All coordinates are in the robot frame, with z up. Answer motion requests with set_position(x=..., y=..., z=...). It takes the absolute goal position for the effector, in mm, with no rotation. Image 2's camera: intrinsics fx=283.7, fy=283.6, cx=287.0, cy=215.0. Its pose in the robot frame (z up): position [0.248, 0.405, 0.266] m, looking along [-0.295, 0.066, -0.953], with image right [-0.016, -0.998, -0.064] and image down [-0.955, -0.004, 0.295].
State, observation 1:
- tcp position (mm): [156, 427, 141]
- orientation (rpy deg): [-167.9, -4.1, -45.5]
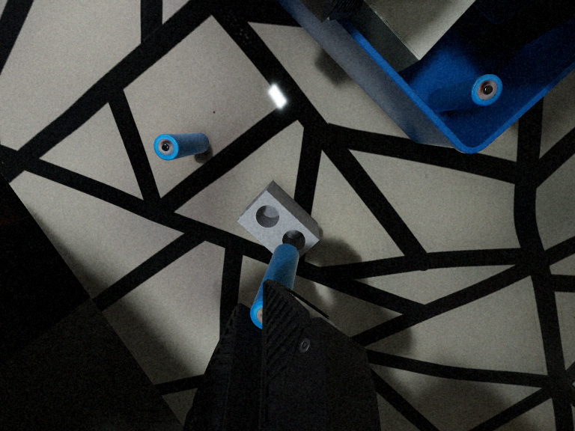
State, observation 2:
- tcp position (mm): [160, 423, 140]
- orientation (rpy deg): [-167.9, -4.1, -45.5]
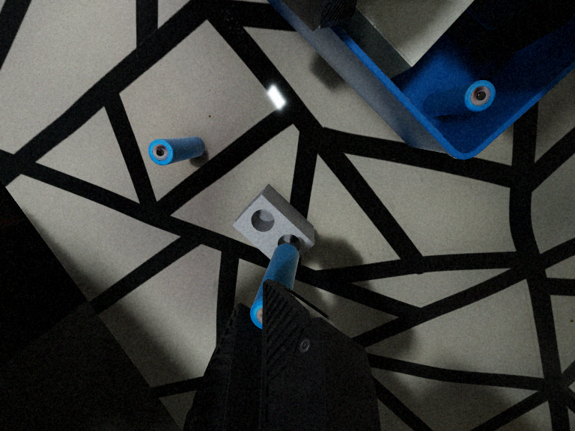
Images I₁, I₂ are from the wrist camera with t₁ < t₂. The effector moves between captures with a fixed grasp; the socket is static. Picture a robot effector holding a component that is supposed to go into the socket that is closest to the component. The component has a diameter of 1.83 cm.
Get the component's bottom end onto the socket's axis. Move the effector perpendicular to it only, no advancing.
set_position(x=153, y=423, z=140)

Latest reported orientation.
[-167.9, -4.1, -45.5]

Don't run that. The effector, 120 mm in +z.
set_position(x=160, y=423, z=260)

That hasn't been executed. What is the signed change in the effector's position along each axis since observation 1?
[4, -4, -1]
